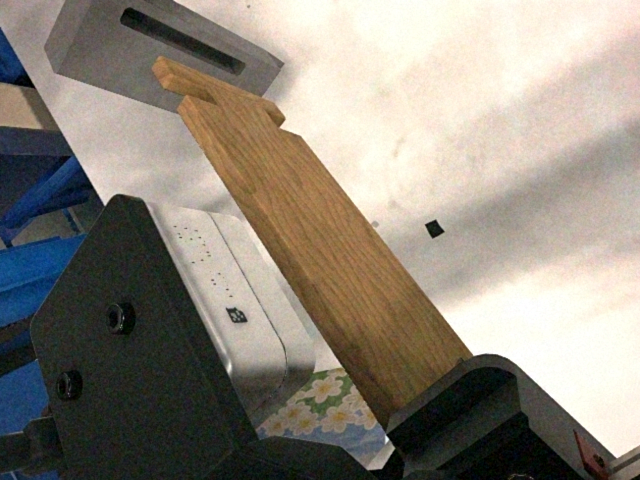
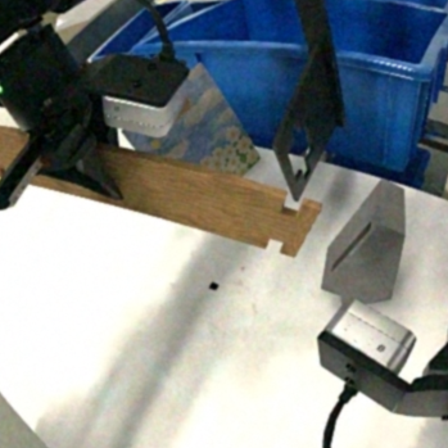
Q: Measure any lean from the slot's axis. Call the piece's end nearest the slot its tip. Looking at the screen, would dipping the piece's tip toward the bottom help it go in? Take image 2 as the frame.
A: Yes
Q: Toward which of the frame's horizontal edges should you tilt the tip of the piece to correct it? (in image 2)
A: Toward the bottom edge
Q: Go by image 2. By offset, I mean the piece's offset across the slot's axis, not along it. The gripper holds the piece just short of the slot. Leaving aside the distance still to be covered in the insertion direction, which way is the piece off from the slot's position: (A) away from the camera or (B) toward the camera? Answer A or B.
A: B
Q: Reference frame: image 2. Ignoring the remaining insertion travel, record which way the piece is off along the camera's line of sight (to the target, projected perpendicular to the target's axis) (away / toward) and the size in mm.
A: Toward, 2 mm
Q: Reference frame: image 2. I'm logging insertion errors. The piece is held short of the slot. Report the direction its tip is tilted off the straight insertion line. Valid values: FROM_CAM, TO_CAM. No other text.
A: TO_CAM
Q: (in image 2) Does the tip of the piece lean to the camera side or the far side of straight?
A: It leans to the camera side, by 2.6°.
